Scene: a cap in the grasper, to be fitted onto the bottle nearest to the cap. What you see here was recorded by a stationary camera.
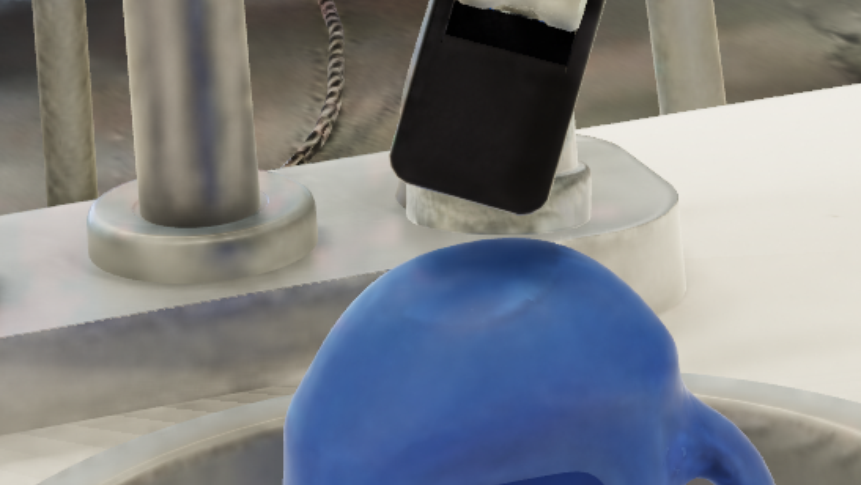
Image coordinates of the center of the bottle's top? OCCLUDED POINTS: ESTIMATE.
[500, 249]
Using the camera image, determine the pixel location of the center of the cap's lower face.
[498, 218]
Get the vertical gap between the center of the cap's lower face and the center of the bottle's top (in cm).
0.30
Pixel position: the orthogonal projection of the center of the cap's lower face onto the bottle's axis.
[499, 228]
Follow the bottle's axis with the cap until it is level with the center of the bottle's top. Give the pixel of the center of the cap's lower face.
[499, 239]
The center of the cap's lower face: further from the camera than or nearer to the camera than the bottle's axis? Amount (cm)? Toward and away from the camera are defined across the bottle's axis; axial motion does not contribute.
0.41 cm further
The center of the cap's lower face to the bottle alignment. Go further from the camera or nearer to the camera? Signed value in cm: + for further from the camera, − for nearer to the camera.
-0.41
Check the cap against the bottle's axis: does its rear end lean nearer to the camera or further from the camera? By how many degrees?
9 deg further
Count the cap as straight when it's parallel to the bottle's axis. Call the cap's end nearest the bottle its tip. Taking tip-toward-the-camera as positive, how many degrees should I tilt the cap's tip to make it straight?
-9 degrees
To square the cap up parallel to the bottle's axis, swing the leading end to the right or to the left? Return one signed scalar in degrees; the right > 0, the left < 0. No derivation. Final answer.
3
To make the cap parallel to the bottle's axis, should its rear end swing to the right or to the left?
Left
